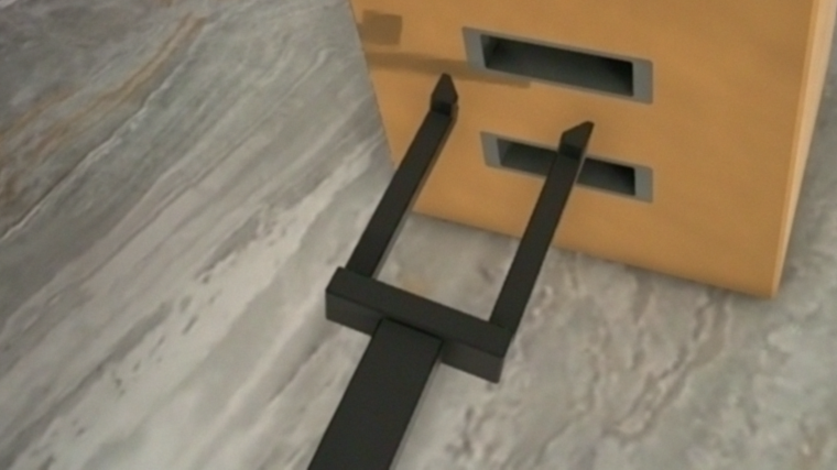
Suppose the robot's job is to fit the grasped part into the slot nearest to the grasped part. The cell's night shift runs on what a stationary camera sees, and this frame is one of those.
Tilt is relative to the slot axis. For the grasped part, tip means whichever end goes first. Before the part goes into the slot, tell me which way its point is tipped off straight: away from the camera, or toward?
Away
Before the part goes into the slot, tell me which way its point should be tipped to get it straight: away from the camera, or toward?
Toward
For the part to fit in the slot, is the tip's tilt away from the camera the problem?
Yes
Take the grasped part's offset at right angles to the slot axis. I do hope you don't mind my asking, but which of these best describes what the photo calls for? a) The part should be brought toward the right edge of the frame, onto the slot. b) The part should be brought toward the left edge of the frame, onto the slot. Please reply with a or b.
a
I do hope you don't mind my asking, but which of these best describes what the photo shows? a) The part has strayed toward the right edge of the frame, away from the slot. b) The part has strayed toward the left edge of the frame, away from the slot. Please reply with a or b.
b
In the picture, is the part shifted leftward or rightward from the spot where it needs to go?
It's shifted leftward.
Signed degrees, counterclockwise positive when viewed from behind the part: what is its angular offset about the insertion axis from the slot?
-11.6
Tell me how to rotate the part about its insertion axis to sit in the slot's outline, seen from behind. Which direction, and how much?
Counterclockwise, 11.6 degrees
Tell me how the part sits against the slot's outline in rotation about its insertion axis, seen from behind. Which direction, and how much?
Clockwise, 11.6 degrees
